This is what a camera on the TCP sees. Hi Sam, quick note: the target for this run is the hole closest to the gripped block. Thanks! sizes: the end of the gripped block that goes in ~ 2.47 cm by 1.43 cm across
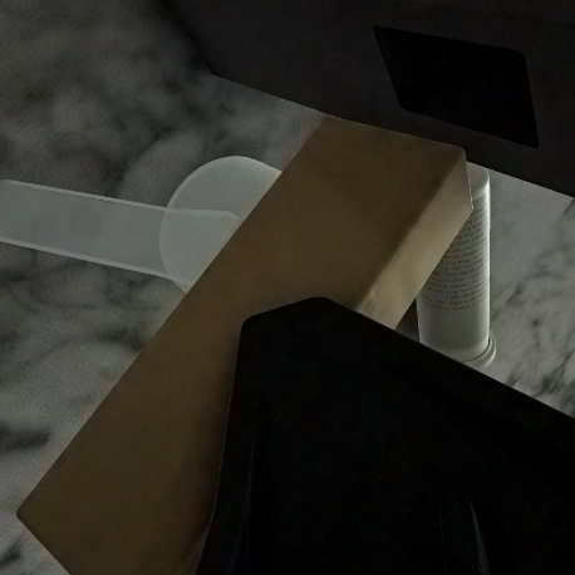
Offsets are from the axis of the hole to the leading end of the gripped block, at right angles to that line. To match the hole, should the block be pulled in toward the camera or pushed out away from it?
Pulled in
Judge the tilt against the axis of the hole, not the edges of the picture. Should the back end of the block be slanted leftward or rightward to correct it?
It should be slanted leftward.
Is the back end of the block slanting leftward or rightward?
It slants rightward.
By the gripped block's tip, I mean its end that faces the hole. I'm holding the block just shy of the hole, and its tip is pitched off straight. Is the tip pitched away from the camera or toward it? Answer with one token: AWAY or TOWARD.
AWAY
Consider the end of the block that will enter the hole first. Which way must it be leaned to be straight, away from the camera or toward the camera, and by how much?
Toward the camera, 7.0°
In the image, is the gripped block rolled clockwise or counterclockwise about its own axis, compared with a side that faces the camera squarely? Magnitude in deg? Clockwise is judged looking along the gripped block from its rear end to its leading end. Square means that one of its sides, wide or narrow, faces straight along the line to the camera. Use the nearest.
counterclockwise, 33.2°
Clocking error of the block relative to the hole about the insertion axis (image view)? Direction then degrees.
CW 6.4 deg
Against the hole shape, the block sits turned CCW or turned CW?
CW
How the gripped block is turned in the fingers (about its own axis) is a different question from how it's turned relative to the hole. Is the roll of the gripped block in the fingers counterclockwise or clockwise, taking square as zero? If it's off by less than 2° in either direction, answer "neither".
clockwise
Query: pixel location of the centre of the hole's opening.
(452, 84)
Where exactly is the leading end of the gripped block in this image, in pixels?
(399, 160)
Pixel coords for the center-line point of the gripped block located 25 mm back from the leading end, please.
(312, 281)
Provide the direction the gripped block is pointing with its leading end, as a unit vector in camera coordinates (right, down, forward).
[0.57, -0.77, 0.27]
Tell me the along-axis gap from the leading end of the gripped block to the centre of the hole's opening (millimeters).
12.1 mm
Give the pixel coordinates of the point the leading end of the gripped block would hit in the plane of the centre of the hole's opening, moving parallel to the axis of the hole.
(448, 109)
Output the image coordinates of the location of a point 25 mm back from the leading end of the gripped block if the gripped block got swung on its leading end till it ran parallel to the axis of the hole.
(292, 271)
